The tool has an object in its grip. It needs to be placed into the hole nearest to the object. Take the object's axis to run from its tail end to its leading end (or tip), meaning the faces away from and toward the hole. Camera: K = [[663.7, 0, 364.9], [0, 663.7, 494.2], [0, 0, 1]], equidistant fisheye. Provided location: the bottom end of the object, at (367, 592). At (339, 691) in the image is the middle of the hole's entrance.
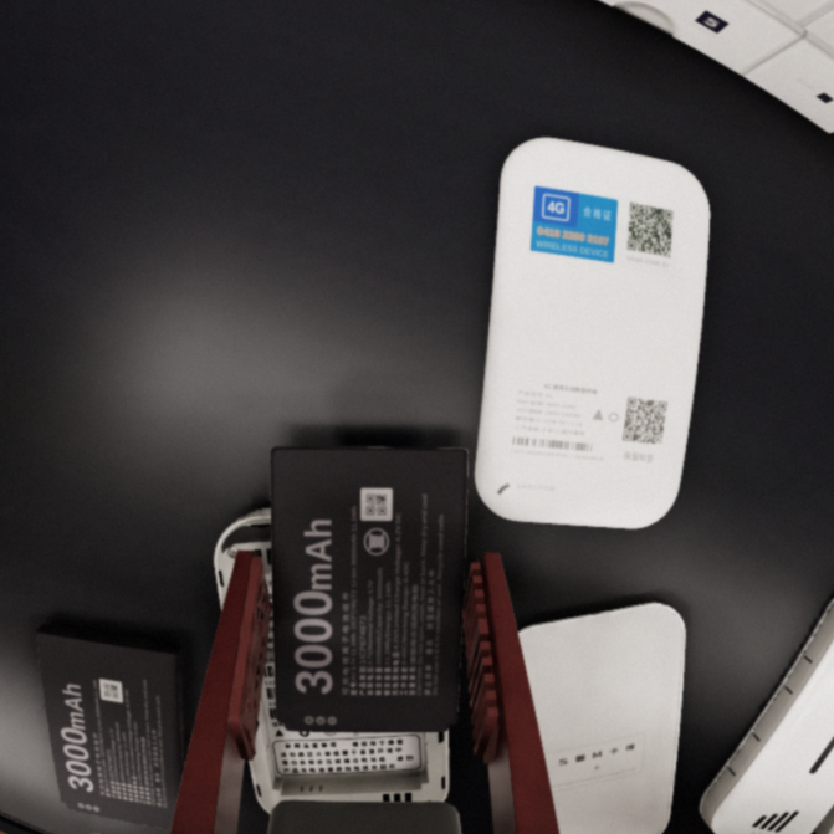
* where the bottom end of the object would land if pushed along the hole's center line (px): (368, 584)
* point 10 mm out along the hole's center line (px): (337, 710)
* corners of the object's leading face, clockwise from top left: (273, 446), (465, 447), (454, 722), (278, 721)
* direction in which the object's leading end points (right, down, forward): [0.00, -0.12, 0.99]
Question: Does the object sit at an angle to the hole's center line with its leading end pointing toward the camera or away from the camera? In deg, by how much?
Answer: away, 7.5°
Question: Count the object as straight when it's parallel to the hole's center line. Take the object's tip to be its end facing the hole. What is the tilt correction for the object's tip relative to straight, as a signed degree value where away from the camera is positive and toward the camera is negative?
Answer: -7.5°
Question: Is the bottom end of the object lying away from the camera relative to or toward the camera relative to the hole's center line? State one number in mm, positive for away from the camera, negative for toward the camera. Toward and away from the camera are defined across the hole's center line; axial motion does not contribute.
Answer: -33.9
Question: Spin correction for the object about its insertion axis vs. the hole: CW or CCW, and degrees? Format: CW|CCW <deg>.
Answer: CCW 4.6
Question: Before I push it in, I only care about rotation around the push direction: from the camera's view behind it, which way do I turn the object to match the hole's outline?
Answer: Counterclockwise
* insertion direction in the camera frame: [0.01, -0.25, 0.97]
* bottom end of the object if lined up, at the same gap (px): (338, 701)
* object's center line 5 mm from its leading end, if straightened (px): (367, 600)
